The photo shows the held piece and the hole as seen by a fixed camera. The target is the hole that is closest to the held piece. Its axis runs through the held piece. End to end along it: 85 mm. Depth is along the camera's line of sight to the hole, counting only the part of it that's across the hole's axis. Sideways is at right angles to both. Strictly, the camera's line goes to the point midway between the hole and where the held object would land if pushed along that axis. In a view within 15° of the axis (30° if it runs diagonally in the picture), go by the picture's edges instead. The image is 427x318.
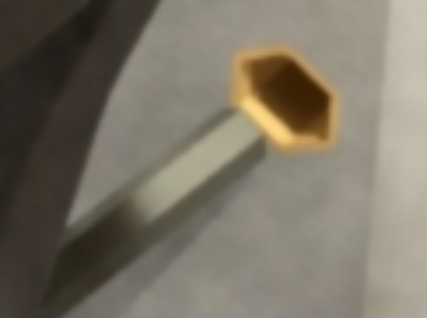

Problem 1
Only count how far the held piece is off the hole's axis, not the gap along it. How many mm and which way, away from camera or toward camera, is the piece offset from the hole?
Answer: 5.1 mm away from the camera.

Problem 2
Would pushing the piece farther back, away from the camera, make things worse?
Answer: Yes

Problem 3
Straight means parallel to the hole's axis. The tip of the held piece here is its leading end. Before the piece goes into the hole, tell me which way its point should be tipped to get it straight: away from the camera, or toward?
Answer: Away
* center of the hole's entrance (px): (284, 100)
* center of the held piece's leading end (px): (244, 132)
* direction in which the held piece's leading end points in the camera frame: [0.75, -0.55, 0.38]
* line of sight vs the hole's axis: 45°

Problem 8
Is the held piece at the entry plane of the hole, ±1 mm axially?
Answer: yes
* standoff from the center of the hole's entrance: 0.7 mm
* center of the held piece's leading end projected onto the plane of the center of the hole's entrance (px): (249, 128)
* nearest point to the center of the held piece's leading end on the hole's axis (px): (280, 104)
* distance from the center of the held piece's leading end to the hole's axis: 5.1 mm
